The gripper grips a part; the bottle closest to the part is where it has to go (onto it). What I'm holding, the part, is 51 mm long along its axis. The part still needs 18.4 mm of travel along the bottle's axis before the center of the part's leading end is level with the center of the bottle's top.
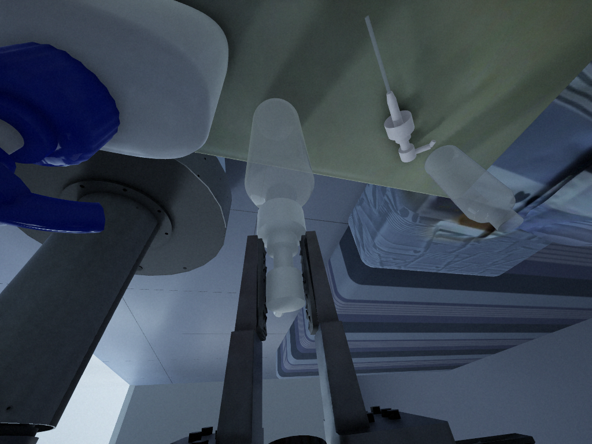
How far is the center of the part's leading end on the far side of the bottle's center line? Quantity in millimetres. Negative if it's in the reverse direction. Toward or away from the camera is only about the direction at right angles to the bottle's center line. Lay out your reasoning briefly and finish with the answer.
Leading end at [280, 214], bottle at [280, 197]
Gap along the axis ≈ 18.4 mm
Pushed straight on, it lands at [279, 193]
Its miss has a component of 4.2 px nearer to the camera
Scale that way ≈ 1.3 px/mm
Offset = 4.2 / 1.3 = 3.2 mm
So: -3.2
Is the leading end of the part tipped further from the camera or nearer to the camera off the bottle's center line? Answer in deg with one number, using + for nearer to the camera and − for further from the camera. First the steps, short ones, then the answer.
If it were straight, the part would be seen about 43° from end-on
It's seen about 48° from end-on
Its rear end leans 48 - 43 = 5° further from the camera, so its leading end points nearer to the camera
So: 5
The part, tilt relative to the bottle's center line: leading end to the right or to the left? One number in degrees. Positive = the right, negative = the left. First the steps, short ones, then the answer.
Leading end at [280, 214]
50 mm back along its center line: [284, 305]
If it were straight, that would be at [285, 301]
The difference has a component of 1.0 px to the left
At about 2.52 px/mm, that's 1.0 / 2.52 = 0.4 mm
Its rear end leans asin(0.4 / 50) = 0° that way
So: 0
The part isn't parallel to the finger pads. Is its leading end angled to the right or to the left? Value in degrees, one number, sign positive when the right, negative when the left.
1
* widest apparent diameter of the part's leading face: 46 px
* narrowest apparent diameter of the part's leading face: 31 px
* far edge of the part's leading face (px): [281, 228]
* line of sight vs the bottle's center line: 39°
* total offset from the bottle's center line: 3.3 mm
